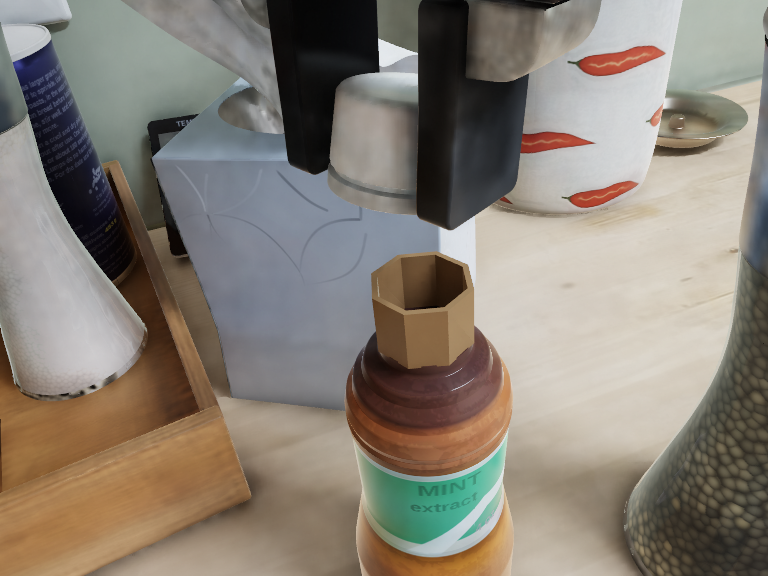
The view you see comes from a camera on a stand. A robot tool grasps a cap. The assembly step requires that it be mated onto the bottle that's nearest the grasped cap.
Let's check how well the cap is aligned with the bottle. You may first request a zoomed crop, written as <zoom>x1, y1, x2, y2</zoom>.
<zoom>230, 0, 670, 440</zoom>
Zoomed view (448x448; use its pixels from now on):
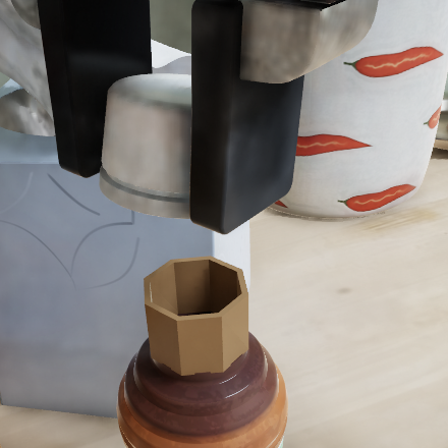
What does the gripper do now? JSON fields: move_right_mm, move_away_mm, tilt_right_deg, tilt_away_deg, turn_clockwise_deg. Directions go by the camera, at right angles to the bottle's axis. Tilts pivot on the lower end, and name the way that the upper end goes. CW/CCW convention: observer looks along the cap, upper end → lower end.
{"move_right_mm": 2.5, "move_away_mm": 3.2, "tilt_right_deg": -9, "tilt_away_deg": -8, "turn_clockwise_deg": 0}
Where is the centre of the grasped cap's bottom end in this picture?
(176,189)
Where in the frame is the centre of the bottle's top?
(194,286)
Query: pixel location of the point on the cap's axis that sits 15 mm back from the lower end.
(182,112)
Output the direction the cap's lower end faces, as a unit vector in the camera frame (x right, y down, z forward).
[-0.07, 0.87, 0.50]
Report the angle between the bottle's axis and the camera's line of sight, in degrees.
53°
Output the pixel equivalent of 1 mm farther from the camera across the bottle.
2.7
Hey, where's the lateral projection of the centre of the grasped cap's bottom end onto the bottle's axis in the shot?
(188,180)
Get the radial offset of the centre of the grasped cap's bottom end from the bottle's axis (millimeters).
4.1 mm
